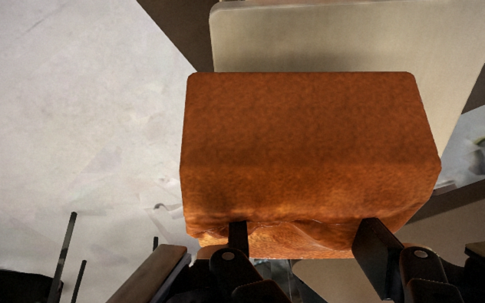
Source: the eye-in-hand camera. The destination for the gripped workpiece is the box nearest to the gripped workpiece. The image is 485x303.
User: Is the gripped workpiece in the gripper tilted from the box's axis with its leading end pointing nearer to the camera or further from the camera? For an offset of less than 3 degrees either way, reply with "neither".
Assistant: nearer
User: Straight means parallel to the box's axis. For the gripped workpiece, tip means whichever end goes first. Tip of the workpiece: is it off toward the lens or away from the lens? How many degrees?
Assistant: Toward the lens, 16°
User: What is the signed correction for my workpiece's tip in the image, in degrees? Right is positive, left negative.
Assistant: -4°
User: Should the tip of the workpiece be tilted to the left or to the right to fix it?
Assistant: The tip should be tilted to the left.
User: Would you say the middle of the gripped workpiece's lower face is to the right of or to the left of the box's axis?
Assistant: left
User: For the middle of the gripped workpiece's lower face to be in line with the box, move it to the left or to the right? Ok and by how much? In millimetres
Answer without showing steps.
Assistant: right, 31 mm
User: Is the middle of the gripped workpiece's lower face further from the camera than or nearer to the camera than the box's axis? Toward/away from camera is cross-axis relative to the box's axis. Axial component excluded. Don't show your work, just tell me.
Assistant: nearer
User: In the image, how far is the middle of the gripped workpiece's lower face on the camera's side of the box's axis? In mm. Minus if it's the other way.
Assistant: 18
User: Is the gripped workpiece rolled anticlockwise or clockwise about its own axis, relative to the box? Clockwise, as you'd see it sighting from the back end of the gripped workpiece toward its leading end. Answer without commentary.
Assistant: clockwise
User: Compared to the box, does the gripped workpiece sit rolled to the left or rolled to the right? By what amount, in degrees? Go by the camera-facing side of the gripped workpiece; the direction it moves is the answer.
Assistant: right, 4 degrees
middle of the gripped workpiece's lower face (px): [285, 134]
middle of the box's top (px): [338, 125]
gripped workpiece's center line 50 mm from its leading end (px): [293, 217]
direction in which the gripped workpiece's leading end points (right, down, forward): [-0.01, -0.87, 0.49]
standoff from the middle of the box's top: 17 mm
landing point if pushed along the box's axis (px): [282, 115]
